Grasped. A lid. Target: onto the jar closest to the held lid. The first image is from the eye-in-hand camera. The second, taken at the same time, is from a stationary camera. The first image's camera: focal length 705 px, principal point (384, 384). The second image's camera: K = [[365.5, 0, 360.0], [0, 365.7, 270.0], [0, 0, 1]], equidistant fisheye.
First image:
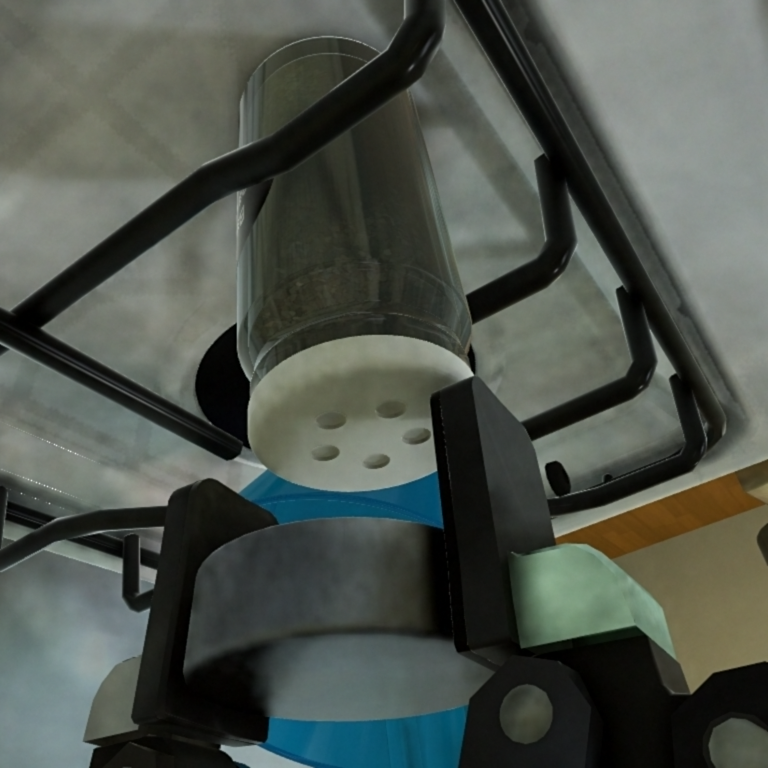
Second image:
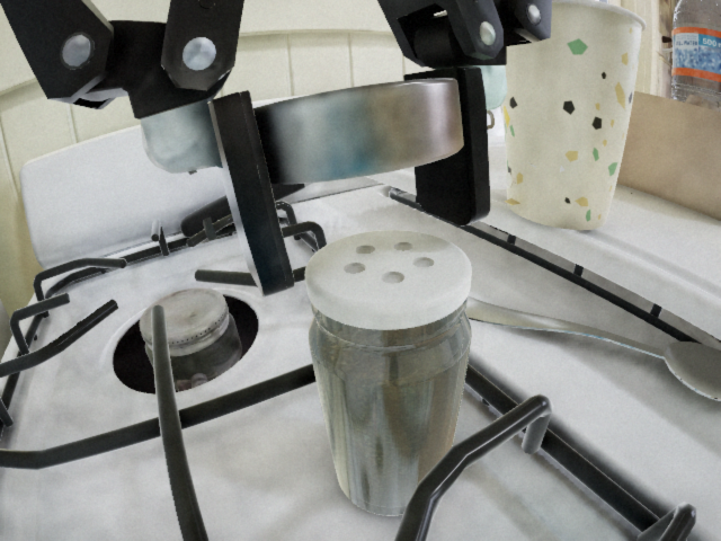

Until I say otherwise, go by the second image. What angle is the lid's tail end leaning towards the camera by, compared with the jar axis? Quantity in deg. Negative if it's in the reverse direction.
-0.7

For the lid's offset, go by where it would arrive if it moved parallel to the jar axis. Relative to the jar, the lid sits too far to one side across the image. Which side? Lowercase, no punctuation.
left

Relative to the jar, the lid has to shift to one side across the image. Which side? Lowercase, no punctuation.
right

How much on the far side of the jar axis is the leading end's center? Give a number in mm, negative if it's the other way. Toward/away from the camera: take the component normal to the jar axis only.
0

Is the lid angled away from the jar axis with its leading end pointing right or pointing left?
right

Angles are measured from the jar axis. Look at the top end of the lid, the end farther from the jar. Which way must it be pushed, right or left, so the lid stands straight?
Right
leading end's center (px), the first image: (350, 583)
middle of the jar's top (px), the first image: (368, 437)
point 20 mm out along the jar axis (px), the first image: (382, 549)
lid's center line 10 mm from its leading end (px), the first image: (350, 654)
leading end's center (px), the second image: (359, 155)
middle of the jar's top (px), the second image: (387, 259)
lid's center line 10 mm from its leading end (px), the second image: (351, 108)
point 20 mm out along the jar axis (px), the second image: (385, 175)
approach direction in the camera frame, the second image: [0.06, 0.88, 0.47]
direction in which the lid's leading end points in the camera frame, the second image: [0.15, 0.88, 0.46]
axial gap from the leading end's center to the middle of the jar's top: 25 mm
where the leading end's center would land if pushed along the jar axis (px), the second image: (365, 260)
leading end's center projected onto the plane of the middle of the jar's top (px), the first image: (336, 441)
